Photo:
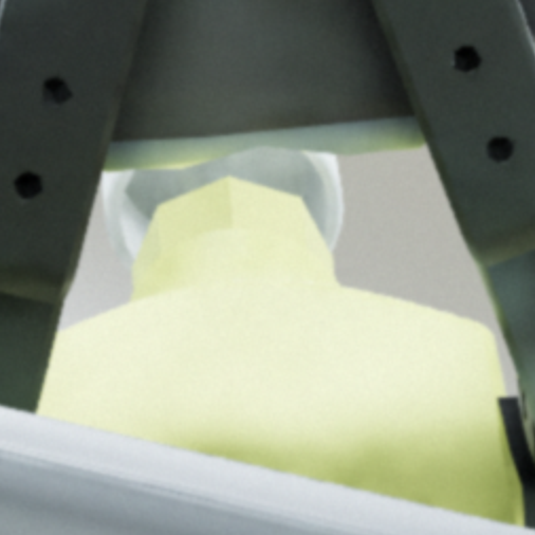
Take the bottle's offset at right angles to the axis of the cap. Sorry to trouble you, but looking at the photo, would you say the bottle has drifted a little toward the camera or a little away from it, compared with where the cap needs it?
toward

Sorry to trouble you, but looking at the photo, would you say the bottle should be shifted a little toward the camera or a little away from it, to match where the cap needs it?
away

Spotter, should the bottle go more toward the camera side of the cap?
No
